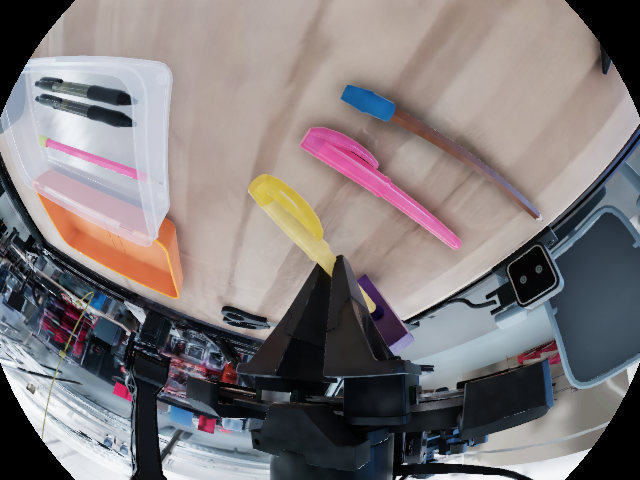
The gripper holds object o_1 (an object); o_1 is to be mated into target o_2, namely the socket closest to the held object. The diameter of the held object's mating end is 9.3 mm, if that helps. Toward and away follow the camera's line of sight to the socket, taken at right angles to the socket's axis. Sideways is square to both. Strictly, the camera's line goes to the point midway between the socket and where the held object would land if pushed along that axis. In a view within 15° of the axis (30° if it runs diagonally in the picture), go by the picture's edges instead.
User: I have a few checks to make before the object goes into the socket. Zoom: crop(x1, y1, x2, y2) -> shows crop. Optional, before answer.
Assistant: crop(330, 260, 430, 360)
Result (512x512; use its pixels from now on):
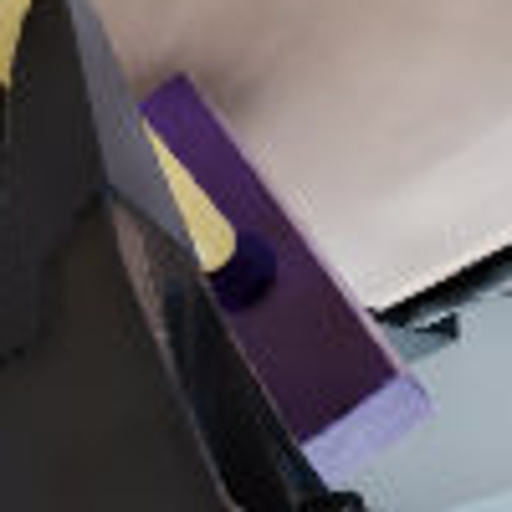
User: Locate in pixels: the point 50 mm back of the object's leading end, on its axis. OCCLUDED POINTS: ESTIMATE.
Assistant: [77, 101]
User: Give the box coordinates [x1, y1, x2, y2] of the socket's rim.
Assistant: [197, 232, 276, 312]
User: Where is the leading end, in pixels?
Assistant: [210, 247]
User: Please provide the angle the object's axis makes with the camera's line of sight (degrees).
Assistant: 29°
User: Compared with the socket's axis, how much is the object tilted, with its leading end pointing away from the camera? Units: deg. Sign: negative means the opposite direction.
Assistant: 5
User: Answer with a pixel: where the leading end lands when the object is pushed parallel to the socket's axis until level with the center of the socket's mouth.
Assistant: [226, 261]
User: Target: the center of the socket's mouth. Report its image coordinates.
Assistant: [236, 272]
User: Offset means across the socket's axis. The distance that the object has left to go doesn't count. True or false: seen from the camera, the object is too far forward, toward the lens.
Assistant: False
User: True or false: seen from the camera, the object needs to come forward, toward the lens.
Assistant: True
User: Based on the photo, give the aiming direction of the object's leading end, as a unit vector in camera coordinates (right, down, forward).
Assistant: [0.50, 0.58, 0.64]
